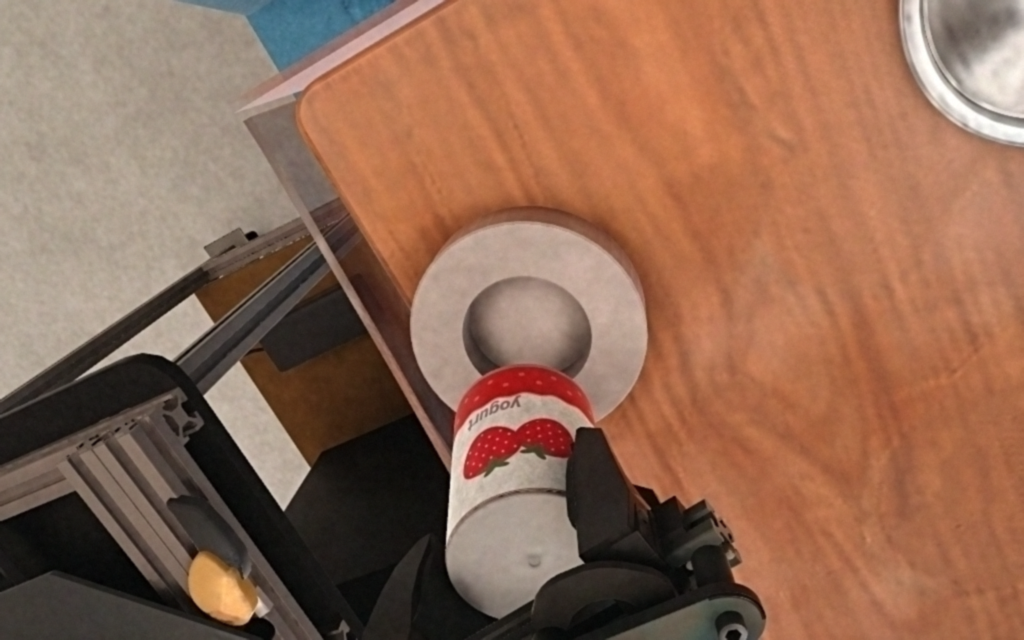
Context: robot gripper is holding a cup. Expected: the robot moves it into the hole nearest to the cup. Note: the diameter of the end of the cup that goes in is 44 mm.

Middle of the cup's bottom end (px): (523, 421)
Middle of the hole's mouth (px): (526, 337)
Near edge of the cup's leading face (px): (538, 363)
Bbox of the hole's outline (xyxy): [462, 276, 591, 394]
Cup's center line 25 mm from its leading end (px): (527, 471)
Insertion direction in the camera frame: [0.13, -0.40, 0.91]
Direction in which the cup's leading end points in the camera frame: [-0.03, -0.47, 0.88]
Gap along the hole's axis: 31.2 mm
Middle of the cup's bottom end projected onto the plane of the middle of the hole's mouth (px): (533, 375)
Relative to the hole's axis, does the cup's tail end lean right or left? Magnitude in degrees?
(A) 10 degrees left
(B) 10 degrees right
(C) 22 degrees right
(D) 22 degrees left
B
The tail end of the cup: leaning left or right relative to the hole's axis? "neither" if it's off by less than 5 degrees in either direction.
Right
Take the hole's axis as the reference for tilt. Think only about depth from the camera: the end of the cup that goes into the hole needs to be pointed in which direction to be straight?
Away from the camera
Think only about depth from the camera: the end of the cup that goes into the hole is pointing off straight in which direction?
Toward the camera
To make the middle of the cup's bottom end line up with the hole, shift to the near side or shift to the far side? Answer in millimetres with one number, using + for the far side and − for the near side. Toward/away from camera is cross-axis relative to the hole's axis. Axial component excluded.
-14.1
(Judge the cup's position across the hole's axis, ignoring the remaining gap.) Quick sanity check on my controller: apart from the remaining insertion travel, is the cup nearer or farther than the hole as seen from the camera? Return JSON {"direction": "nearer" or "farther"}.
{"direction": "farther"}
